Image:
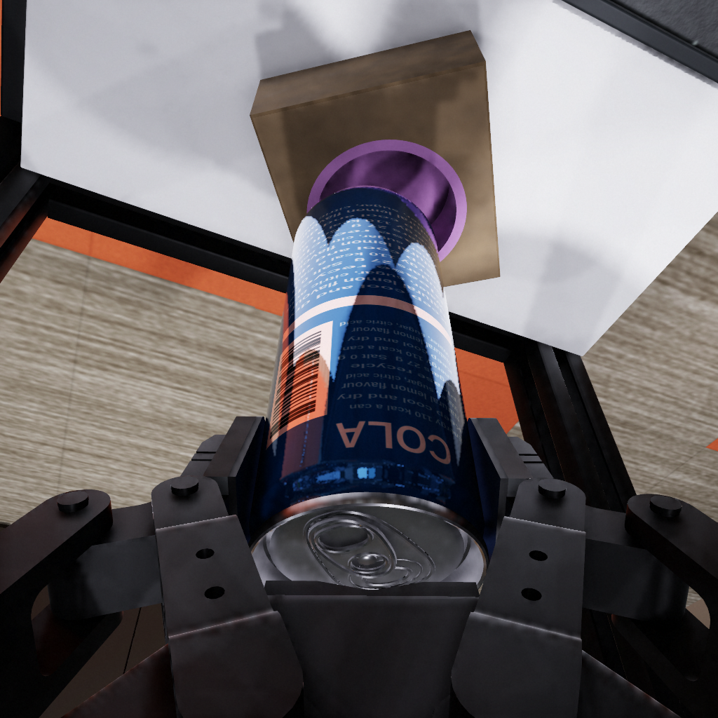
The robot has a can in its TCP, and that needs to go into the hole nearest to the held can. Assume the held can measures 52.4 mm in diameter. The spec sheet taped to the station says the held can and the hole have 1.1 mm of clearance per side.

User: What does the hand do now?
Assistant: Shift the can 9 mm right and 1 mm closer to the camera. Then guide it straight in.

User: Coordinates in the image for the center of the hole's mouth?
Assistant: [386, 217]

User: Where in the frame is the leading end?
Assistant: [365, 241]

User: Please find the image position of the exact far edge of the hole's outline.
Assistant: [389, 274]

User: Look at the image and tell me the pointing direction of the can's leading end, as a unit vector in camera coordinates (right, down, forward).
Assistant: [0.00, -0.67, 0.74]

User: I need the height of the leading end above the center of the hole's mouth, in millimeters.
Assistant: 14 mm

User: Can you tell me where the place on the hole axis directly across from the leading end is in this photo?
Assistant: [388, 237]

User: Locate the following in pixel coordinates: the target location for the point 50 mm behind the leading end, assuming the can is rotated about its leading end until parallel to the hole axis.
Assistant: [367, 328]

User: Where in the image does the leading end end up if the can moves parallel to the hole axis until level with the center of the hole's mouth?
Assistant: [364, 221]
